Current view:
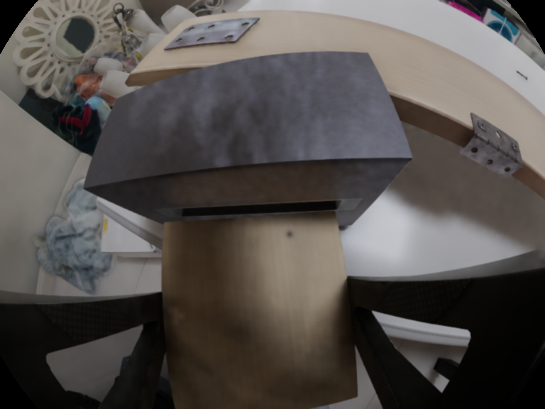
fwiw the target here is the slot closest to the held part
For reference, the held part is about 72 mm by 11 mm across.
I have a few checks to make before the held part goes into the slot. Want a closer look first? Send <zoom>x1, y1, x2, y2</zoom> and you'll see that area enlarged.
<zoom>60, 109, 360, 409</zoom>
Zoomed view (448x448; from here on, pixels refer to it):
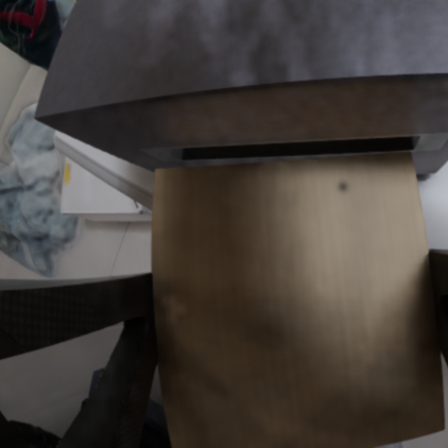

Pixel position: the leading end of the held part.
(282, 167)

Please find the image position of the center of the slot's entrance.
(283, 150)

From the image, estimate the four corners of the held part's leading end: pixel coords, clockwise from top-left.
(154, 168), (411, 150), (401, 163), (168, 179)

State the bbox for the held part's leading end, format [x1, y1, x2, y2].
[154, 150, 411, 179]

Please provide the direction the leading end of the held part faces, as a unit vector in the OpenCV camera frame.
[-0.09, -0.91, 0.40]

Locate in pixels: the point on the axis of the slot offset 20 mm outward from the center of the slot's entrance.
(282, 221)

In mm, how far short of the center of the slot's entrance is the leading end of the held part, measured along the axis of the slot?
5 mm

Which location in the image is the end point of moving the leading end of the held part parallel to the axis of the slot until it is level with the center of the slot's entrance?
(282, 150)

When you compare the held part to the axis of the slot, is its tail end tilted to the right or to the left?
Right

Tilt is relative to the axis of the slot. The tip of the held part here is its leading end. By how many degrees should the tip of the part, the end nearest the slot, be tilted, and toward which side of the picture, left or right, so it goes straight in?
4° to the right

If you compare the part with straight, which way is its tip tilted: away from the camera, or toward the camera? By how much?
Away from the camera, 6 degrees

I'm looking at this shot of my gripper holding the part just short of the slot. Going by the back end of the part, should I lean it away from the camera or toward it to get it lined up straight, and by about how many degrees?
Away from the camera, 6°

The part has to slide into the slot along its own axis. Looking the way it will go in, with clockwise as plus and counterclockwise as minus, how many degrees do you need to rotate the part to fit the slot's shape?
-11°

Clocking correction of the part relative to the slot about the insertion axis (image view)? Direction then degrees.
CCW 11 deg
